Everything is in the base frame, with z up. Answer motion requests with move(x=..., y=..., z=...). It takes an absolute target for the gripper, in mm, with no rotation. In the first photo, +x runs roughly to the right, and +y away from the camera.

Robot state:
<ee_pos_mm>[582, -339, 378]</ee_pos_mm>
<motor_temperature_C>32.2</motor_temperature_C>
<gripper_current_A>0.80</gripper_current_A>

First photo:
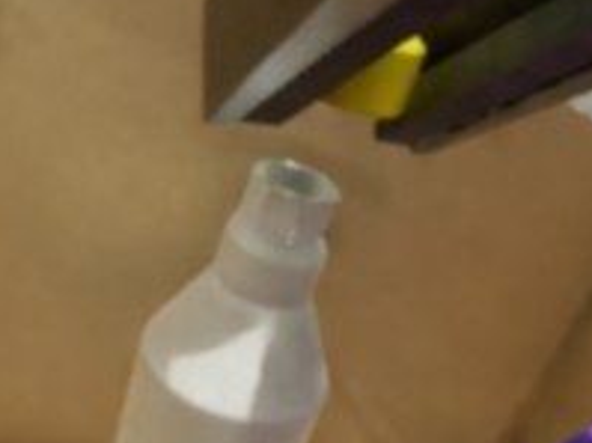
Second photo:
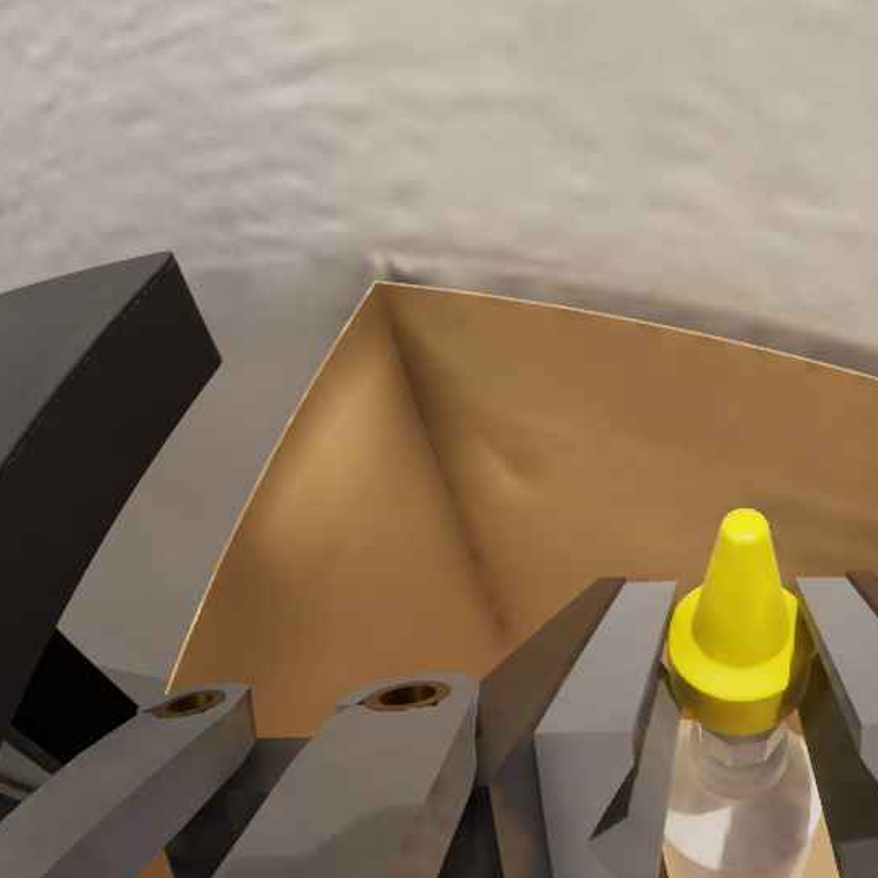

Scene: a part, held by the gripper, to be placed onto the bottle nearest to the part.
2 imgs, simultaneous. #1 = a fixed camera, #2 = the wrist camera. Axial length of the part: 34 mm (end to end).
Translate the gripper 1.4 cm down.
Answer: move(x=582, y=-339, z=364)
